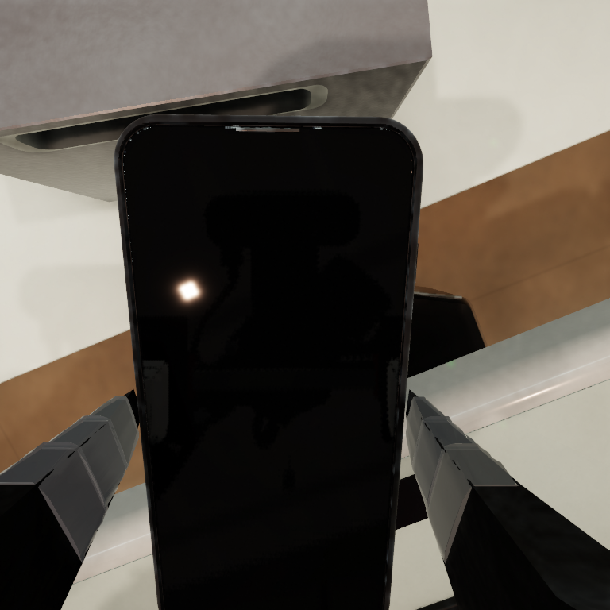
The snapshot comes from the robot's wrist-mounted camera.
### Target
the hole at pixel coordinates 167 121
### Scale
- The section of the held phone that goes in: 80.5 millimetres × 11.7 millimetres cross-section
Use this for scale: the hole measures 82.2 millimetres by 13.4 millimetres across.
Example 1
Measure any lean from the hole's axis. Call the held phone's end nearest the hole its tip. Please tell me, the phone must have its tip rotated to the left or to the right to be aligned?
To the left.
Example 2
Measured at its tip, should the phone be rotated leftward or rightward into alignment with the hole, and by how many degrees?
Leftward, 8°
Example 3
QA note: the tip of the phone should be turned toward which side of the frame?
Left
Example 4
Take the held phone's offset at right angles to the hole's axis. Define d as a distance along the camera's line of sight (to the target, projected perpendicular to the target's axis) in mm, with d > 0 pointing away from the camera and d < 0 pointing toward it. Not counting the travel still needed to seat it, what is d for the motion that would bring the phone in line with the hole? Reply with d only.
13
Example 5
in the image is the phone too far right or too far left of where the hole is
too far right
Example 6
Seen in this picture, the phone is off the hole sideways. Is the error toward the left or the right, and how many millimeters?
Toward the right, 27 mm
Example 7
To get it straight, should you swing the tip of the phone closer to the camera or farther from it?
farther
